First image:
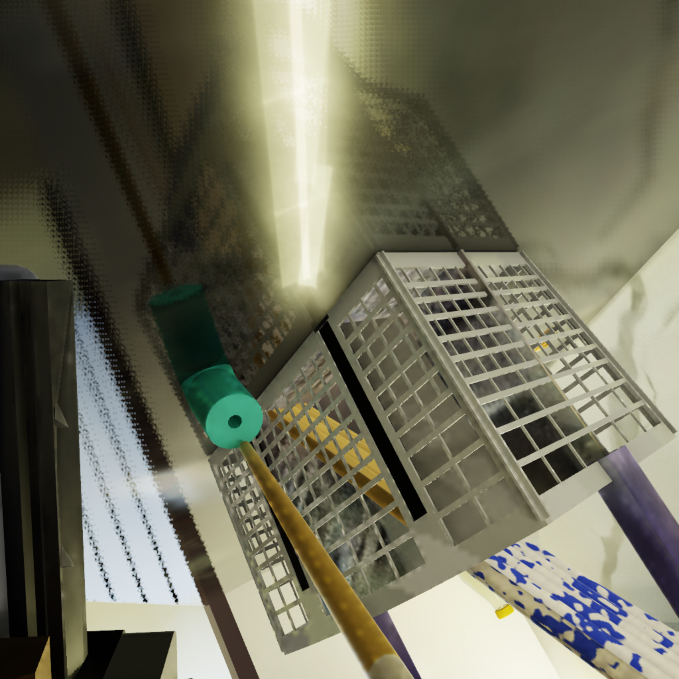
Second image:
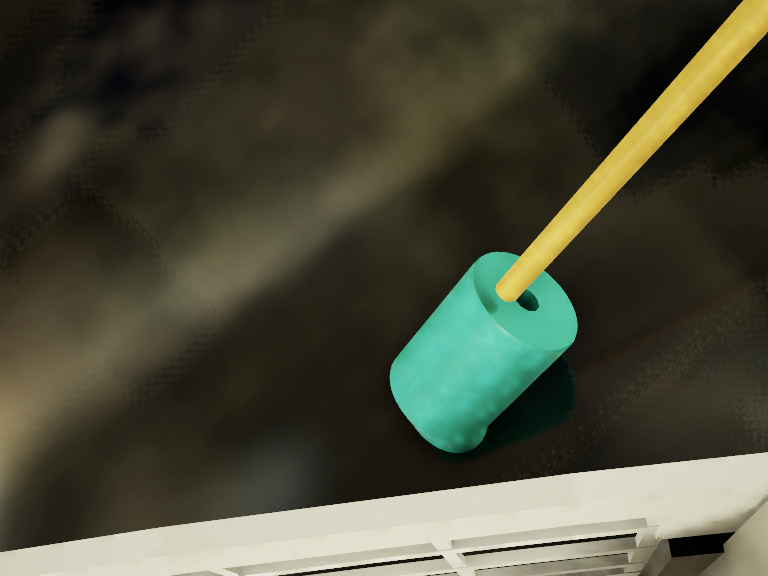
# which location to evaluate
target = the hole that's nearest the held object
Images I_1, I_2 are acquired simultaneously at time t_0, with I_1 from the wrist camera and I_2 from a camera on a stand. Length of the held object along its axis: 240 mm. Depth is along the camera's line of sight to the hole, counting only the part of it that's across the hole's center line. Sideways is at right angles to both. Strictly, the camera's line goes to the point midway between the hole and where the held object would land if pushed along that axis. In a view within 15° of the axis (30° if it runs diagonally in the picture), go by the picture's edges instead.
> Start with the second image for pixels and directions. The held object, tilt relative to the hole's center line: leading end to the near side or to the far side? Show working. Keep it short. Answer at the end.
If it were straight, the held object would be seen about 55° from end-on
It's seen about 66° from end-on
Its rear end leans 66 - 55 = 11° to the far side, so its leading end points to the near side
=> near side

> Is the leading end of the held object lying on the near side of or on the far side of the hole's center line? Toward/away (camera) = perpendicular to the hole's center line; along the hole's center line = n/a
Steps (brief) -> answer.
The second image: leading end at (503, 295), hole at (526, 299)
The first image: leading end at (244, 445), hole at (234, 421)
Let g be the gap along the axis, d the offset away from the second image's camera, and s the offset to the right in the second image
s ≈ -3.7 mm
In the second image it looks -2.3 mm out along the axis: 0.82 g + 0.57 d + 0.01 s = -2.3
In the first image it looks 10.3 mm out along the axis: 0.47 g - 0.88 d - 0.1 s = 10.3
Solving: g = 3.7 mm, d = -9.3 mm
=> near side

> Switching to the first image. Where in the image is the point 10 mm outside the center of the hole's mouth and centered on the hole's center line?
(242, 431)

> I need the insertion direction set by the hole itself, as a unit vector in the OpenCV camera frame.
[-0.43, -0.26, 0.86]

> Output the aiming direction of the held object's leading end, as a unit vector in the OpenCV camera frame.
[-0.33, -0.12, 0.94]

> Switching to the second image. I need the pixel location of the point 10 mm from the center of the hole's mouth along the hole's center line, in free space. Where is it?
(555, 266)

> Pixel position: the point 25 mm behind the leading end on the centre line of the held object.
(592, 196)

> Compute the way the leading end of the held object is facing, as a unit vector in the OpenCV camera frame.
[-0.55, 0.68, 0.49]

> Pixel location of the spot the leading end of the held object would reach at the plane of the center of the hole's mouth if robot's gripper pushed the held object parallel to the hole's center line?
(492, 307)

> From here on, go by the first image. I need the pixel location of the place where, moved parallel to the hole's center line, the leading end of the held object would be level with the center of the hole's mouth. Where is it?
(241, 441)
